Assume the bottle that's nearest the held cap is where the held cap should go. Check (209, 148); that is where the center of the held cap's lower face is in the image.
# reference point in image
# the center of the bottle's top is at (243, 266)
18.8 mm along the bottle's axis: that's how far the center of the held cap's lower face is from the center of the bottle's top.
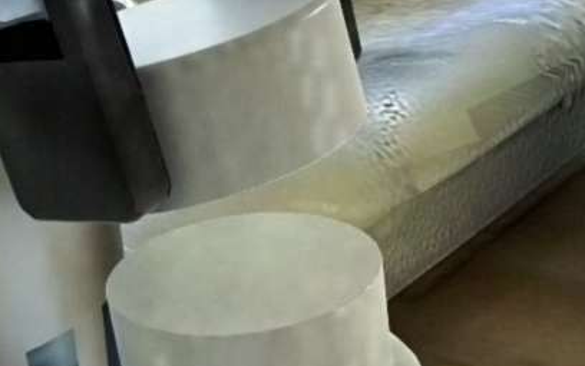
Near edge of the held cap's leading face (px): (215, 203)
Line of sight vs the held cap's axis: 73 degrees
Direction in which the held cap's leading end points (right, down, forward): [0.25, 0.88, 0.41]
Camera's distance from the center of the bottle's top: 17.0 cm
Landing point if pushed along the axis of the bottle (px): (226, 266)
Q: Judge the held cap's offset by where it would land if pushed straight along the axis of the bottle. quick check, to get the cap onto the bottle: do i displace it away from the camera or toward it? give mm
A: toward the camera, 1 mm
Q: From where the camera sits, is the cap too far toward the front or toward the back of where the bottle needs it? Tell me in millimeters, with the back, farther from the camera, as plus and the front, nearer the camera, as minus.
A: +1 mm
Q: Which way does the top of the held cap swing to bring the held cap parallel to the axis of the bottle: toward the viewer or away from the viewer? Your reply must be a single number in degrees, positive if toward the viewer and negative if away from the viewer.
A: 2
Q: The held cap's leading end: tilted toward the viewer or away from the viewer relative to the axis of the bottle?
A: Toward
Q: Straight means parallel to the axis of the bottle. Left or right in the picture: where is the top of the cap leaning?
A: Left
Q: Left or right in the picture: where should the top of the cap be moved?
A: Right
